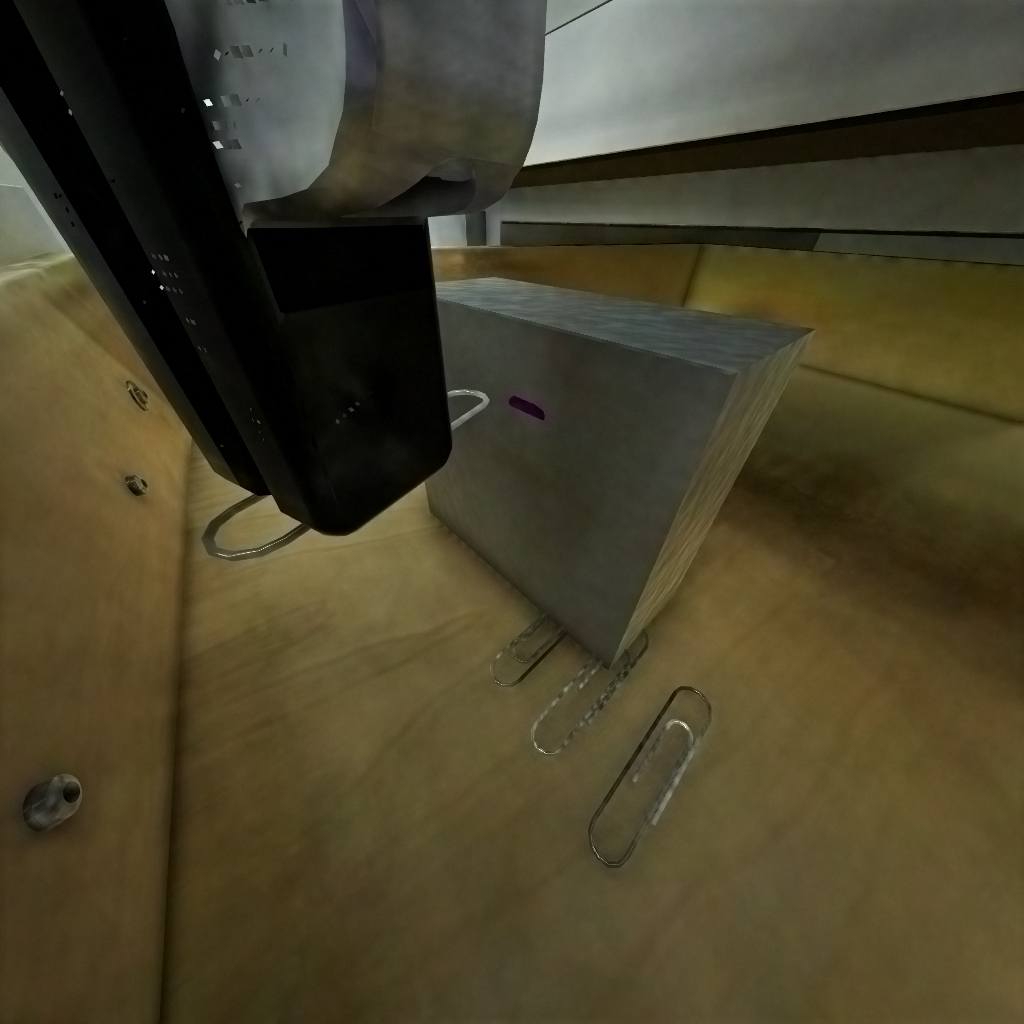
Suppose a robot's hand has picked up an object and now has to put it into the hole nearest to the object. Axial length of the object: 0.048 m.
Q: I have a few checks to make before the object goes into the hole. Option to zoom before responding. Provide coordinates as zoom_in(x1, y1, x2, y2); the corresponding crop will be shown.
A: zoom_in(400, 290, 570, 460)
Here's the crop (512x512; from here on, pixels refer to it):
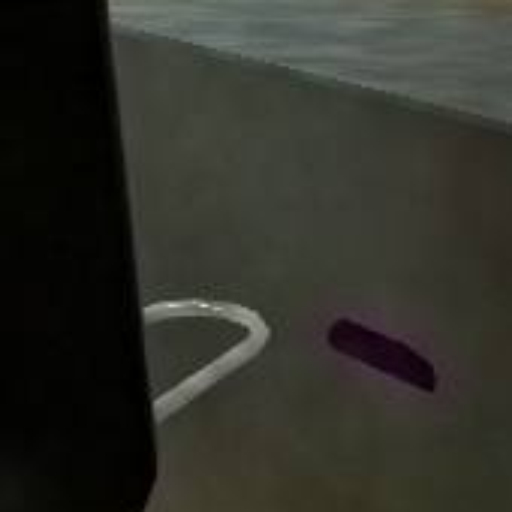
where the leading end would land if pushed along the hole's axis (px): (393, 258)
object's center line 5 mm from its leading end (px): (187, 335)
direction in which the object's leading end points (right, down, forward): [0.50, -0.57, 0.66]
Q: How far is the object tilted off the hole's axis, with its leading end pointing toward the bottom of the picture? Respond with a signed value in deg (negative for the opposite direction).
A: -9.0
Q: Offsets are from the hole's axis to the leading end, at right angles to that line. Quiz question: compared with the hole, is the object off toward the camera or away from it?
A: Toward it
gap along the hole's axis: 14.4 mm
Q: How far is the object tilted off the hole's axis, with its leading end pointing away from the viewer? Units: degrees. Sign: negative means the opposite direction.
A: +14.9
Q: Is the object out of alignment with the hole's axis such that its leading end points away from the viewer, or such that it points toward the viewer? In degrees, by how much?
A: away, 14.9 degrees
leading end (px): (234, 307)
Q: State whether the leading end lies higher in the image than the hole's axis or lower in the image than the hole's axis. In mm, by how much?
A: higher, 5.9 mm
